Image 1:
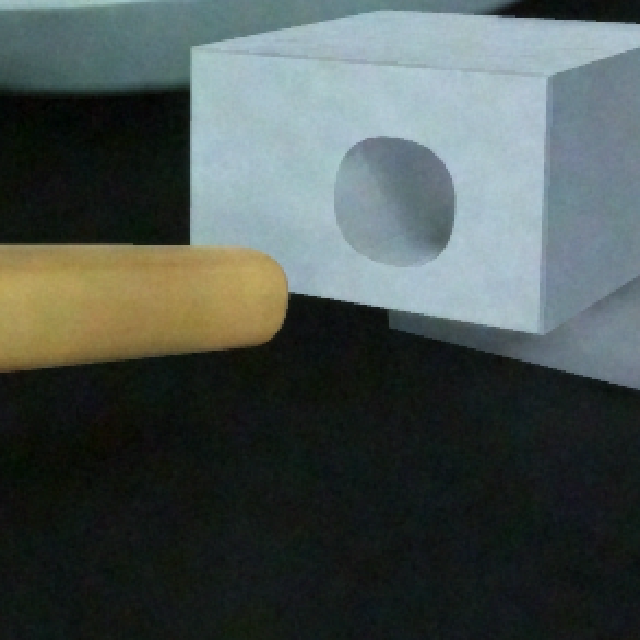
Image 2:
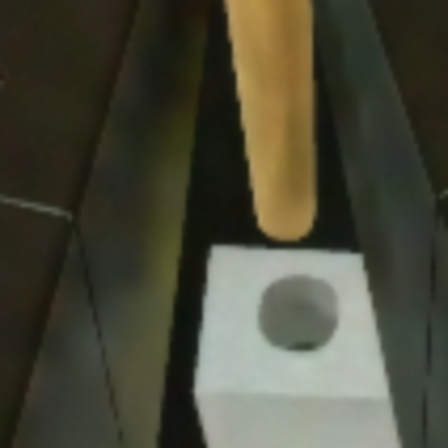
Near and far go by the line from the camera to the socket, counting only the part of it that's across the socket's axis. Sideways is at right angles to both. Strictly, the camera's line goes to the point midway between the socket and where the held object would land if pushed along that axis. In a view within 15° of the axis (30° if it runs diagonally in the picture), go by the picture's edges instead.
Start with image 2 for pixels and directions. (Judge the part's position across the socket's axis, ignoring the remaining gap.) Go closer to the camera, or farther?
Closer.
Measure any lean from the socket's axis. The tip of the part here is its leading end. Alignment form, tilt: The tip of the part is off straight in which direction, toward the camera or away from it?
The tip is off straight by 11° away from the camera.
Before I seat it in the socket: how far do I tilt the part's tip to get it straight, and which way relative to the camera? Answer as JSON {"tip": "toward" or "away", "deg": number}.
{"tip": "toward", "deg": 11}
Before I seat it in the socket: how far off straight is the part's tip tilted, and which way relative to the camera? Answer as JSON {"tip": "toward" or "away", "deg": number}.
{"tip": "away", "deg": 11}
